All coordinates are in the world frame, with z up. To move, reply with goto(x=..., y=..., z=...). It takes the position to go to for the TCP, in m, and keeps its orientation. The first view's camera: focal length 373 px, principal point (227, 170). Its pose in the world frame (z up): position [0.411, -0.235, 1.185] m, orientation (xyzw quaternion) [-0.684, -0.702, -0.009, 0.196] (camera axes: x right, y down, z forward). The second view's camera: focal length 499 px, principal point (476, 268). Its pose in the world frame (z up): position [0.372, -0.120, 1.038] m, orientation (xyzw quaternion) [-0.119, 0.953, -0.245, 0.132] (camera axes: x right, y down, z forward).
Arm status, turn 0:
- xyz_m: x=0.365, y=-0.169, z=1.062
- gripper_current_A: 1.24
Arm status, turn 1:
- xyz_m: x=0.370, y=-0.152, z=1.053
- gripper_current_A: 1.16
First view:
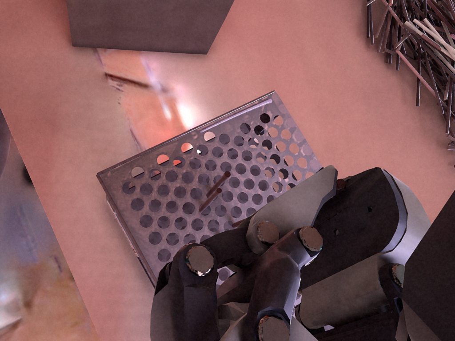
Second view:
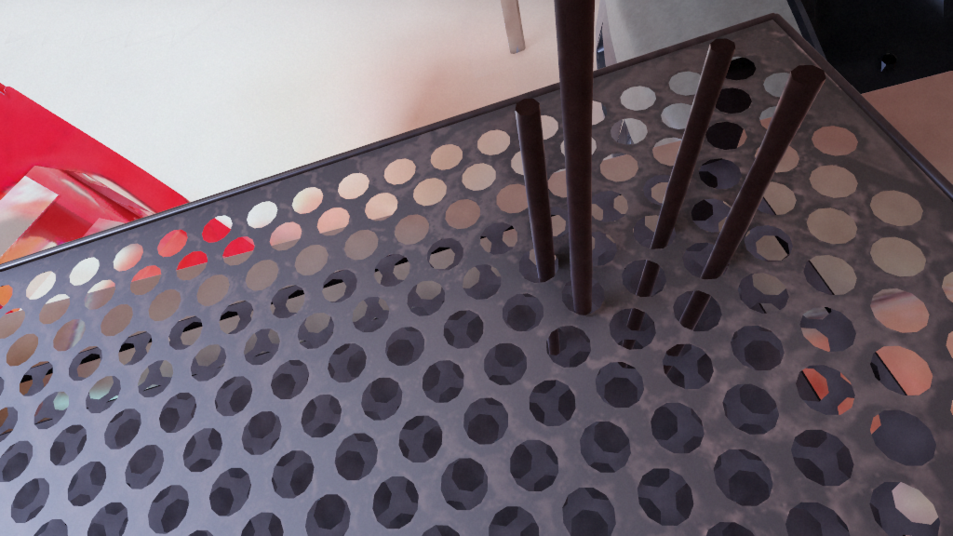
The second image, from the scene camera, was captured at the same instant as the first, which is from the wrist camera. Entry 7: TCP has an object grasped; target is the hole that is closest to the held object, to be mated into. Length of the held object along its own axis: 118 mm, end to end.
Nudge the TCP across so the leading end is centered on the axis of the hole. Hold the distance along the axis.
goto(x=0.371, y=-0.155, z=1.053)

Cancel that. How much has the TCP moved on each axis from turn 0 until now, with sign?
x=0.005, y=0.017, z=-0.009
